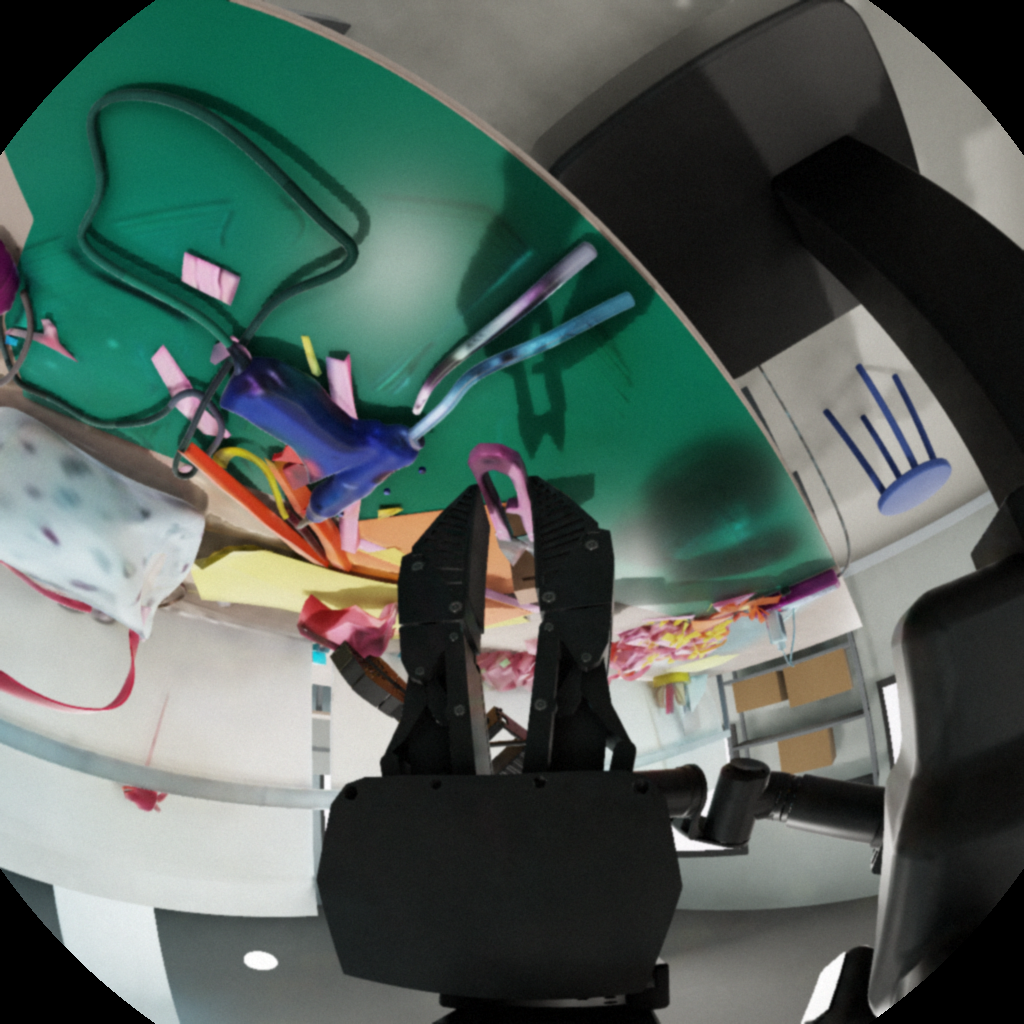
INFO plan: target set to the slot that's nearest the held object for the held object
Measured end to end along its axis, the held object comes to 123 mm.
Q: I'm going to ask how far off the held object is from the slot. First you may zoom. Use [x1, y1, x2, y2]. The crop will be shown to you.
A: [490, 490, 610, 610]
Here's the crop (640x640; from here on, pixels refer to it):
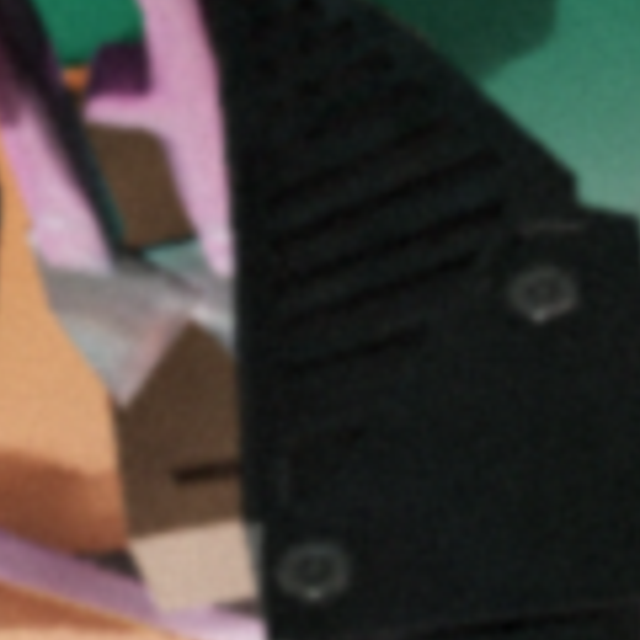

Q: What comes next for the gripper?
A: Shift the held object 6.8 mm to the right. Then guide it straight in.

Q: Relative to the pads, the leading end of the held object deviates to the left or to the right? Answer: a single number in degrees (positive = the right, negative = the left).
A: 0

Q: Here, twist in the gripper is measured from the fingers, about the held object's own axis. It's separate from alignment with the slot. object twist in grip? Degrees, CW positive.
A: +7°

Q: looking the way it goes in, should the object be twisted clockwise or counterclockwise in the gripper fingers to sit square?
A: counterclockwise
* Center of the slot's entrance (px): (276, 463)
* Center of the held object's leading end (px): (202, 404)
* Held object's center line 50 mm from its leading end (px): (137, 215)
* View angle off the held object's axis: 24 degrees
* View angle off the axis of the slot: 22 degrees
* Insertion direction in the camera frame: [0.16, 0.50, 0.85]
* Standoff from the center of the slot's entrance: 25.9 mm
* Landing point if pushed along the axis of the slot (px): (227, 480)
